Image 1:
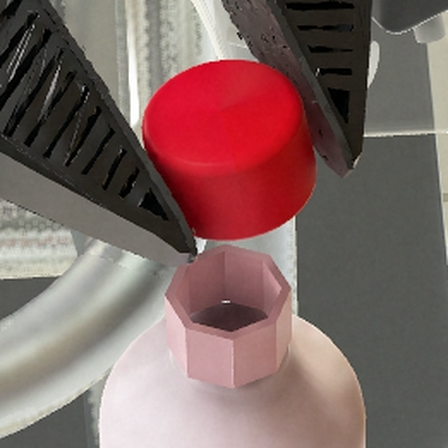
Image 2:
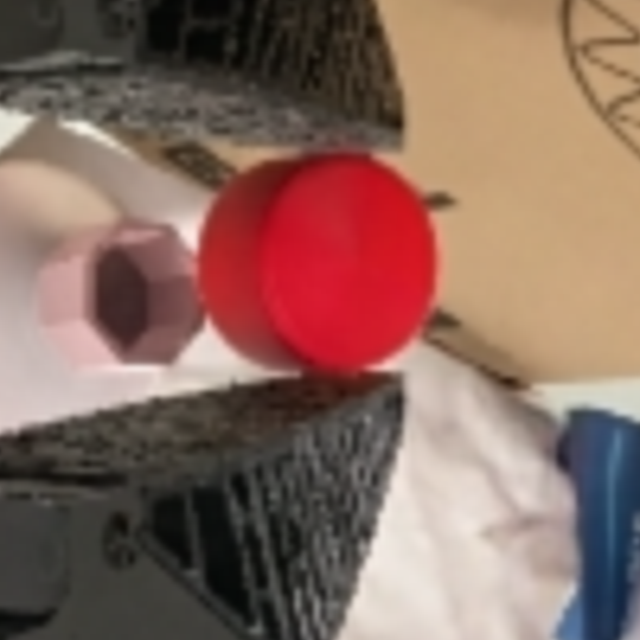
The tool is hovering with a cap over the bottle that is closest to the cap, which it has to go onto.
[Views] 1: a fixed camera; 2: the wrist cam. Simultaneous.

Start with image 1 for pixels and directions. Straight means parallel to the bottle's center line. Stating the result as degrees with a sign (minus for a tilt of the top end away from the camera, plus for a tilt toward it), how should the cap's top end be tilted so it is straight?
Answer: +2.9°

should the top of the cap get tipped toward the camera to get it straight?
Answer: yes

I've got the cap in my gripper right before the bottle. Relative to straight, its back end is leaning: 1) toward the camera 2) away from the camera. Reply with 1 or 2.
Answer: 2

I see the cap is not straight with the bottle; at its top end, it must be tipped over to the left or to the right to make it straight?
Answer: It must be tipped to the right.

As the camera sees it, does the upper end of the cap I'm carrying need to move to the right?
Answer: Yes

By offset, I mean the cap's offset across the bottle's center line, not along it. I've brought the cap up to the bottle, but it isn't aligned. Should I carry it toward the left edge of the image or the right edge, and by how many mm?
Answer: The left edge, 1.6 mm

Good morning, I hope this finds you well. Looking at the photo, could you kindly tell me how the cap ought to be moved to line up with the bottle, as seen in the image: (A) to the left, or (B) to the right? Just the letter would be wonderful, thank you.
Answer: A

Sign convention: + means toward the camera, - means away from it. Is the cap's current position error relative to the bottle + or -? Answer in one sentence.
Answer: The error is +.
